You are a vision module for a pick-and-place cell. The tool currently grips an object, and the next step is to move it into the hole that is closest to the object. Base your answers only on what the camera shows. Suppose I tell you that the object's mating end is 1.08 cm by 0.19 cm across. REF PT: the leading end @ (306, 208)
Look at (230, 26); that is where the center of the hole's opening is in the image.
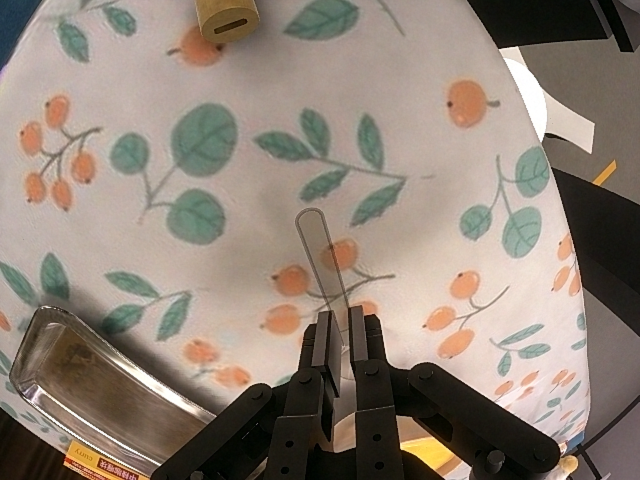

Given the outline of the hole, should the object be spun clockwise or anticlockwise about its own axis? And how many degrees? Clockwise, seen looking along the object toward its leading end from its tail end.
Anticlockwise, 6.7°

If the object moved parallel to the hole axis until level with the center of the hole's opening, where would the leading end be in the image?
(252, 30)

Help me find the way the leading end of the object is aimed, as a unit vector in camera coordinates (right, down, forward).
[-0.24, -0.75, -0.61]

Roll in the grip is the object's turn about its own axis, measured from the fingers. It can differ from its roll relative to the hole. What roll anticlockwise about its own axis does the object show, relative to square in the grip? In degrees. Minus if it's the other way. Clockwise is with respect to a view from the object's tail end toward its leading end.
-15.4

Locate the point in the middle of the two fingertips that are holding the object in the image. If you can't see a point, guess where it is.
(344, 332)

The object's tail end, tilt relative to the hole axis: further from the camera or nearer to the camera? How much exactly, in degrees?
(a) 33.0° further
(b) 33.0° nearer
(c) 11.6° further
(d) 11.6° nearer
a

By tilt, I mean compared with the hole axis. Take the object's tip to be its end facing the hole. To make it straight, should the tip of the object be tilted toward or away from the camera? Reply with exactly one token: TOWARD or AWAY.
AWAY

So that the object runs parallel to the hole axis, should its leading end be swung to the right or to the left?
Right

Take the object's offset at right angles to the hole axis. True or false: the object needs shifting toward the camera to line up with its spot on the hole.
True

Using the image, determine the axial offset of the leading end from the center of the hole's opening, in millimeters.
74.4 mm

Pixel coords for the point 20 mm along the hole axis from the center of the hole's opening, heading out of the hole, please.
(241, 68)
